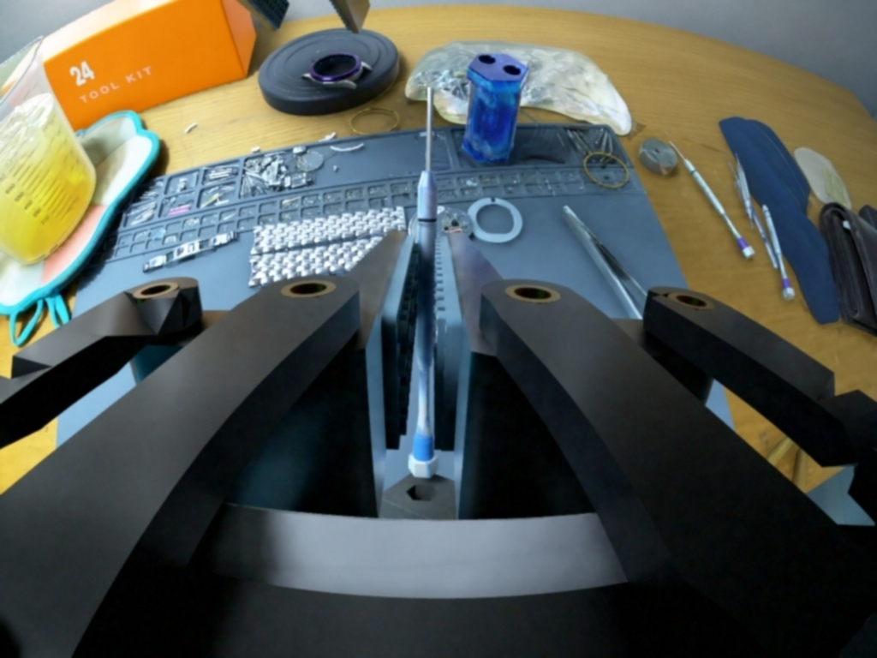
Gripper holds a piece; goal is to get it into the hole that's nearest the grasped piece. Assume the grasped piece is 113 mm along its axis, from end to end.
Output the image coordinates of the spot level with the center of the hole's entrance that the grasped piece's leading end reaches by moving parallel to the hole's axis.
[423, 481]
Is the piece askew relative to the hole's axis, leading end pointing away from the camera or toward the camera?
away
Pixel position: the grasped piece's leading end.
[423, 470]
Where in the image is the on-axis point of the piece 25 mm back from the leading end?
[424, 403]
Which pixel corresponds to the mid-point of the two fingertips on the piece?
[426, 277]
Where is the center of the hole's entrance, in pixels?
[422, 492]
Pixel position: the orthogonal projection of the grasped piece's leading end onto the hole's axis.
[422, 481]
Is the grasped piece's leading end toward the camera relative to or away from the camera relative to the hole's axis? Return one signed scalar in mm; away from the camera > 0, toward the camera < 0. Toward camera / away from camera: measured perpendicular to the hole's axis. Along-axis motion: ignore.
6.9
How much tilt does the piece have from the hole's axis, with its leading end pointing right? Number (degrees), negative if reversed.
0
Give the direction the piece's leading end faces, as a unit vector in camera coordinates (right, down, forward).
[-0.03, 0.94, 0.33]
